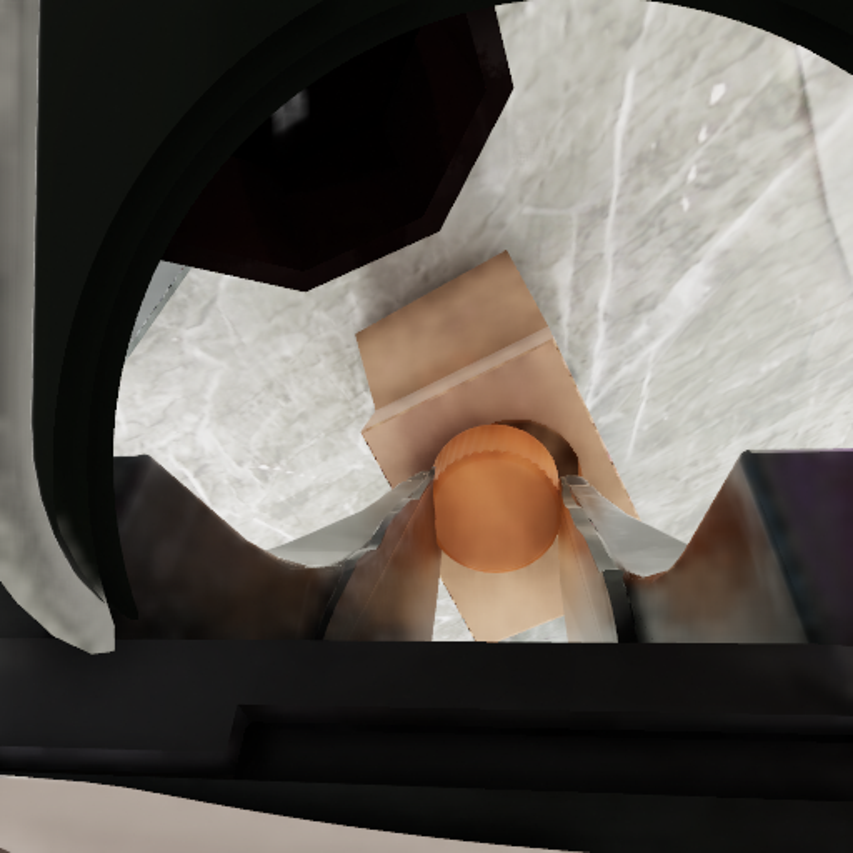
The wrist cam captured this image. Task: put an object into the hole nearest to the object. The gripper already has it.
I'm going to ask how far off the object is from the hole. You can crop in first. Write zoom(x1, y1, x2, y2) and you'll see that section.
zoom(310, 320, 640, 650)
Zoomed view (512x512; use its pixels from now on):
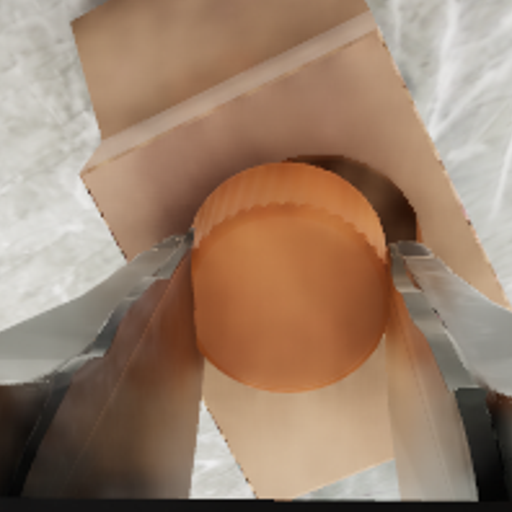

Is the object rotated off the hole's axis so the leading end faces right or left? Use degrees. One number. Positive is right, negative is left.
-1

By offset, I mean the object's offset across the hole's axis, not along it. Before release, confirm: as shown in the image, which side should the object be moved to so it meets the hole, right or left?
Right
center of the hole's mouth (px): [319, 252]
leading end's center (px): [286, 255]
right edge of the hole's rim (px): [423, 254]
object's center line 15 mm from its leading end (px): [285, 302]
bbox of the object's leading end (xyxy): [188, 162, 385, 343]
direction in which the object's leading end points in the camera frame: [0.10, -0.33, 0.94]
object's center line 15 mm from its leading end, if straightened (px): [283, 294]
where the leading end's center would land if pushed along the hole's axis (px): [286, 251]
